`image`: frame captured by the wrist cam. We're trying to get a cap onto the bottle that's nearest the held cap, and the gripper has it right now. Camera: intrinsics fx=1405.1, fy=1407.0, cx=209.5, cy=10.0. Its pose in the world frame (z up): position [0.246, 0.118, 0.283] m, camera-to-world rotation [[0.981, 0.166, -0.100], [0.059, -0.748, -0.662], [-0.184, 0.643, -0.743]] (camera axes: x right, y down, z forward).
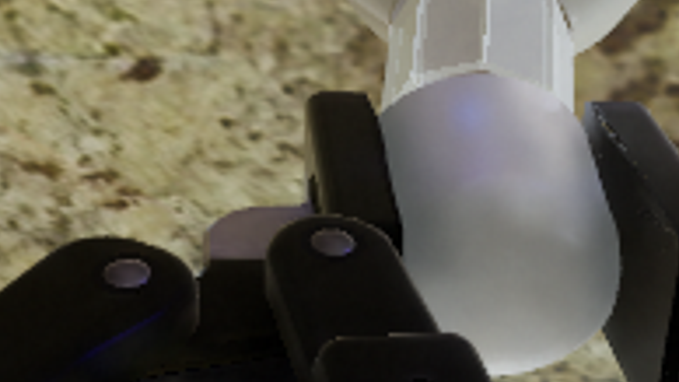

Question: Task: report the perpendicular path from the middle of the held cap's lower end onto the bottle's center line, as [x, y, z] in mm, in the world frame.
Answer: [0.0, 1.9, 0.0]
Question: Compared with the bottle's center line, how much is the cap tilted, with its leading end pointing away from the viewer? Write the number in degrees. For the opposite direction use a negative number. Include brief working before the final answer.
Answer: Leading end at [470, 170]
20 mm back along its center line: [497, 285]
If it were straight, that would be at [462, 302]
The difference has a component of 17.2 px toward the viewer
At about 5.83 px/mm, that's 17.2 / 5.83 = 3.0 mm
Its back end leans asin(3.0 / 20) = 9° that way, so its leading end points away from the viewer
Answer: 9
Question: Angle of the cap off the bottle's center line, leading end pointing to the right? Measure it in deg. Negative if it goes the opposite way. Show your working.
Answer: Leading end at [470, 170]
20 mm back along its center line: [497, 285]
If it were straight, that would be at [462, 302]
The difference has a component of 34.2 px to the right
At about 9.35 px/mm, that's 34.2 / 9.35 = 3.7 mm
Its back end leans asin(3.7 / 20) = 11° that way, so its leading end points to the left
Answer: -11
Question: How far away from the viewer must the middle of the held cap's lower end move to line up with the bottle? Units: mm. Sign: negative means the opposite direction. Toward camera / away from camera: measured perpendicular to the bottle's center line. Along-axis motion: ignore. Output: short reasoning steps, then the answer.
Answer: Leading end at [470, 170], bottle at [475, 131]
Gap along the axis ≈ 4.8 mm
Pushed straight on, it lands at [472, 141]
Its miss has a component of 10.9 px away from the viewer
Scale that way ≈ 5.77 px/mm
Offset = 10.9 / 5.77 = 1.9 mm
Answer: -1.9
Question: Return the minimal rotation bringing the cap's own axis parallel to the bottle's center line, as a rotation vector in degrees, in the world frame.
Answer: [10, -9, 0]
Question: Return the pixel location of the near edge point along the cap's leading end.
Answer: [473, 71]
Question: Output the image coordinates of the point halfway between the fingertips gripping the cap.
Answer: [467, 163]
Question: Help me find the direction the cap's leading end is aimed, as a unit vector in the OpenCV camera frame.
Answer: [0.01, -0.52, 0.85]
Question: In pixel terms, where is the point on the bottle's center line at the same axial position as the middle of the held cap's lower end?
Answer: [473, 159]
